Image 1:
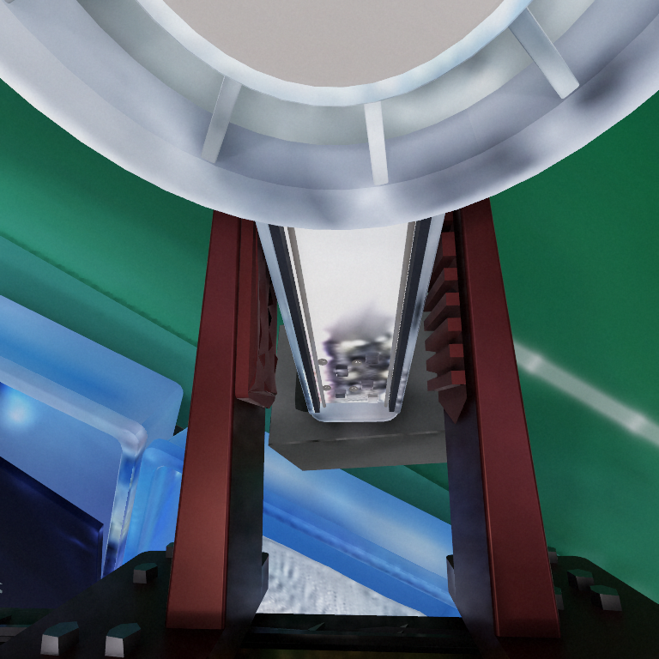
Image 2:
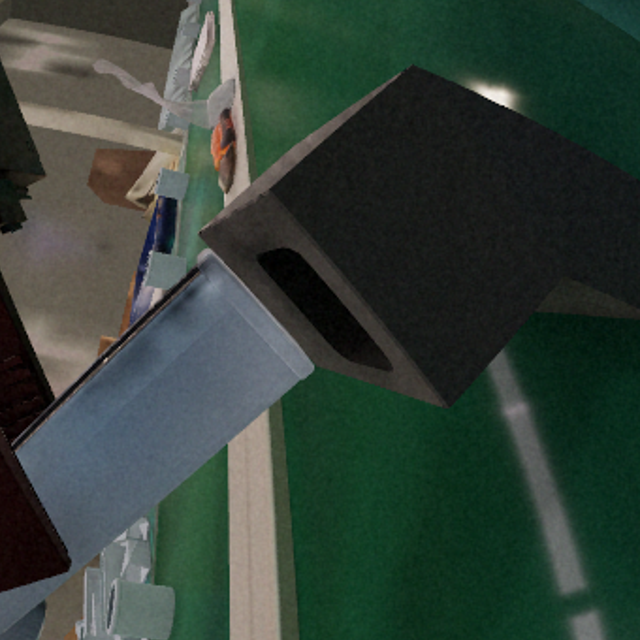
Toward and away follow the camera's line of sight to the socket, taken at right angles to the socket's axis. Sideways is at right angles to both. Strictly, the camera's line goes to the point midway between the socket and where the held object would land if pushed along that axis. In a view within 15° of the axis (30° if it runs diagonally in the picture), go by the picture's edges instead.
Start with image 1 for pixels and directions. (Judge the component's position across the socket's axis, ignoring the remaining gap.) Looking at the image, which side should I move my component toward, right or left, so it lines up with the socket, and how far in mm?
Left, 4 mm

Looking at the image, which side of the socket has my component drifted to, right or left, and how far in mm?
Right, 4 mm

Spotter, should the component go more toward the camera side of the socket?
No

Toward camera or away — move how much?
11 mm away from the camera.

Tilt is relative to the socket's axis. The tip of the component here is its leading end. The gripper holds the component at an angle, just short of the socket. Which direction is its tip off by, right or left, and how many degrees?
Left, 11 degrees
